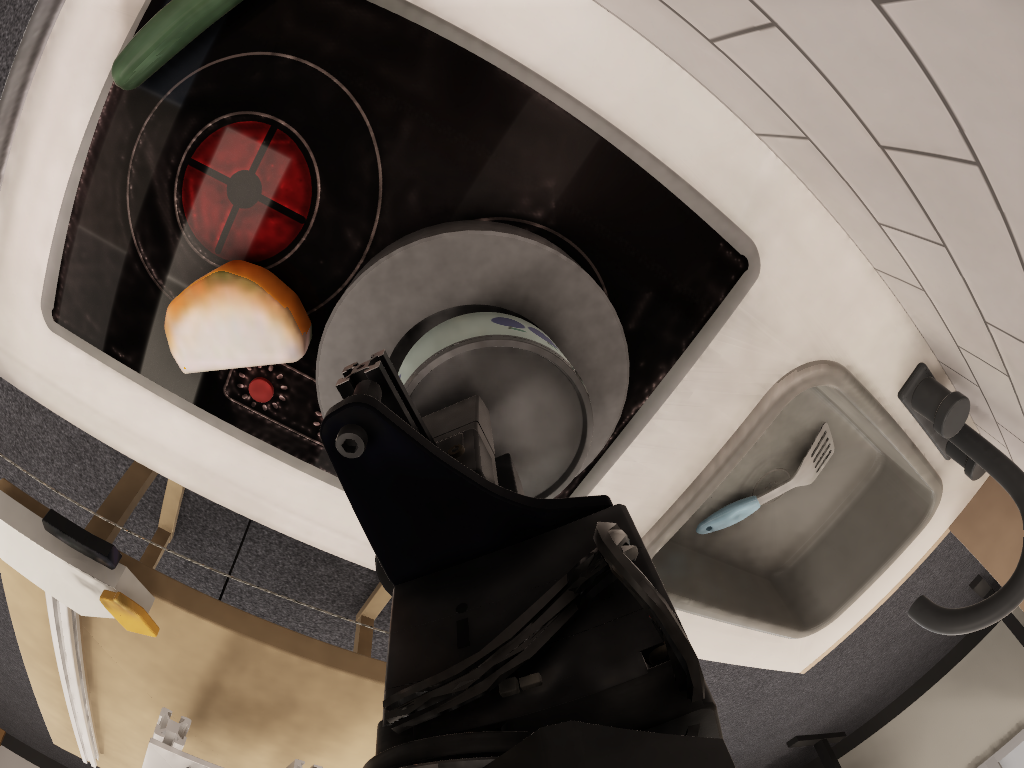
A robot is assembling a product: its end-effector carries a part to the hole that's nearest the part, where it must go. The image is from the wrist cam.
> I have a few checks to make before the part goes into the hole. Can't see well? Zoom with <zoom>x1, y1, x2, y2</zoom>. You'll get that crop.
<zoom>270, 220, 650, 600</zoom>
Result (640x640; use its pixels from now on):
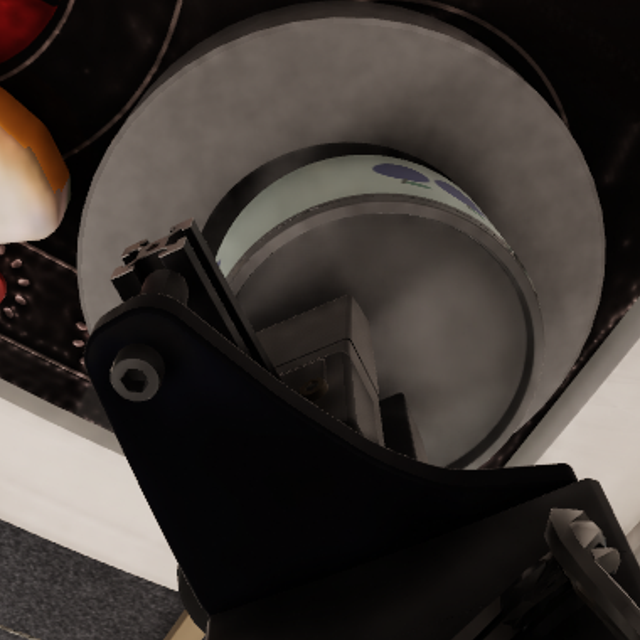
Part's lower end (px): (360, 301)
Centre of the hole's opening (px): (344, 290)
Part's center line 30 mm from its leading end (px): (379, 367)
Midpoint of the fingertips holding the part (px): (318, 386)
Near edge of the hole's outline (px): (326, 143)
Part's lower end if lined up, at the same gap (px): (346, 300)
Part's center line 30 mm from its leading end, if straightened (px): (371, 378)
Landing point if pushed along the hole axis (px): (358, 290)
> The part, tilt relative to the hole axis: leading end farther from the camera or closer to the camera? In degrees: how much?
Farther, 4 degrees
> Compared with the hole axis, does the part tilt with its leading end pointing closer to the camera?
No
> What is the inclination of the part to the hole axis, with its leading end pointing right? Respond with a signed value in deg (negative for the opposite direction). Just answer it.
-3
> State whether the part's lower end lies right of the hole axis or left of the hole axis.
Right
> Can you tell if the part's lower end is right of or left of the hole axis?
Right
